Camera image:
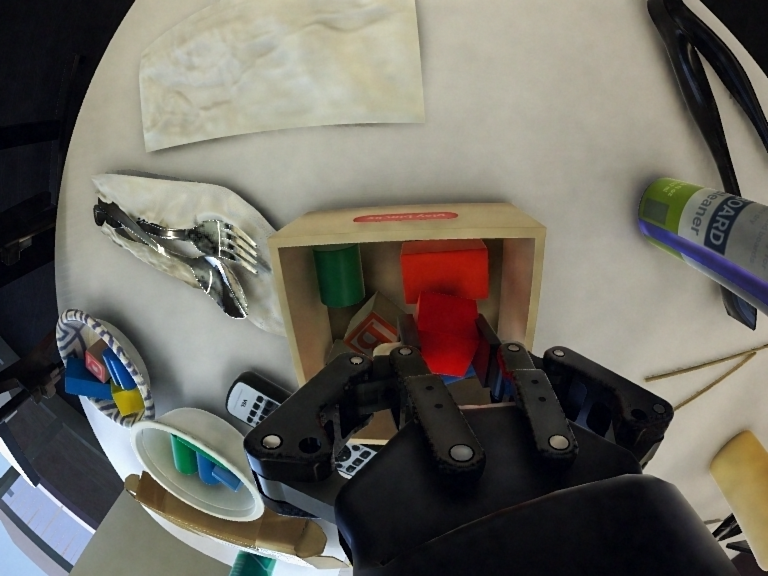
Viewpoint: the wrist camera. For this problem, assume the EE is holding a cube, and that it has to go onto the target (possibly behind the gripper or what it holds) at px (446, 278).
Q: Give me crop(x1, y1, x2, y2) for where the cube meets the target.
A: crop(350, 220, 510, 380)
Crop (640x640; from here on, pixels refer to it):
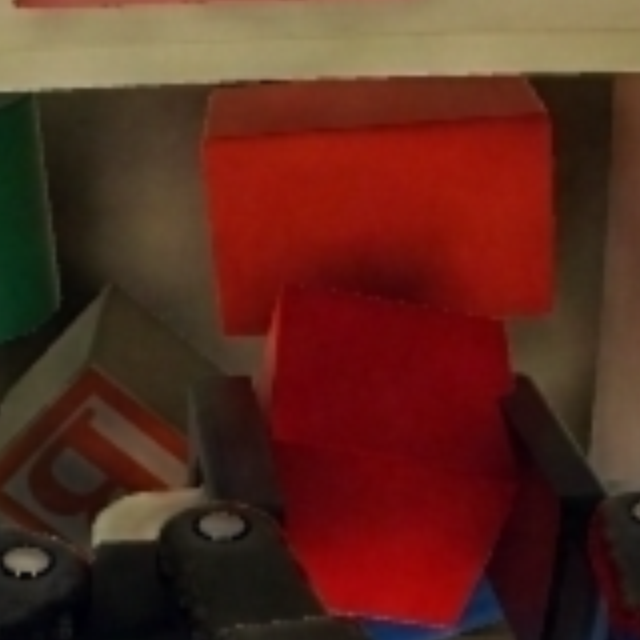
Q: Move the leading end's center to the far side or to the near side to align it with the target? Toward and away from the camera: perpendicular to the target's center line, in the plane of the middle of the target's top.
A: near side
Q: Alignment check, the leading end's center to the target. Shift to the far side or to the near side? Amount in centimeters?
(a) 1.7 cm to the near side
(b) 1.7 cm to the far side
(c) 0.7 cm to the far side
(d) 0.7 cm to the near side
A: a
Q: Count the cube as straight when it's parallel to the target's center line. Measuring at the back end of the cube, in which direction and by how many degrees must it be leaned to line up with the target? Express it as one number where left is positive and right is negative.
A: -5°
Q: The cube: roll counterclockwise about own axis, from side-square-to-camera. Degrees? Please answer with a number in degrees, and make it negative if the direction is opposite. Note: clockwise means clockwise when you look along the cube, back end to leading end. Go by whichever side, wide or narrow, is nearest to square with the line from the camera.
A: -13
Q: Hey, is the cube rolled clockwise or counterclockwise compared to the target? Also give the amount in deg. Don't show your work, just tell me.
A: 16° clockwise
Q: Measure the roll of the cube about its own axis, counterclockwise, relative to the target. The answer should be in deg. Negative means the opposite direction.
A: -16
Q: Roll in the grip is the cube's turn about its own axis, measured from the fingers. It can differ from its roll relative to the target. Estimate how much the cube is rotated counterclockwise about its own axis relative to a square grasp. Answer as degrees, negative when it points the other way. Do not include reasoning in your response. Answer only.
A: -6
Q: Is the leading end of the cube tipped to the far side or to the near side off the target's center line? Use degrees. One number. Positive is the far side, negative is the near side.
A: -14
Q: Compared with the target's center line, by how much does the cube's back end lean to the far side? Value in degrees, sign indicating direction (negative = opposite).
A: 14
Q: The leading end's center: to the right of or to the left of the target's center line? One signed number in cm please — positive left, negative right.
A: 0.5
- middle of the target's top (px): (384, 233)
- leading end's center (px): (370, 379)
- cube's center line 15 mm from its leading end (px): (370, 460)
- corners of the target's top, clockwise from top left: (199, 144), (553, 117), (555, 317), (221, 343)
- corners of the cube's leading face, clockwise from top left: (281, 277), (507, 317), (447, 470), (243, 436)
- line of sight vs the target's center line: 22°
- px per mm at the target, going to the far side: 6.8
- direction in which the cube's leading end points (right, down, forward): [0.13, -0.61, 0.78]
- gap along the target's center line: 1.0 cm
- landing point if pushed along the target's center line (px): (366, 346)
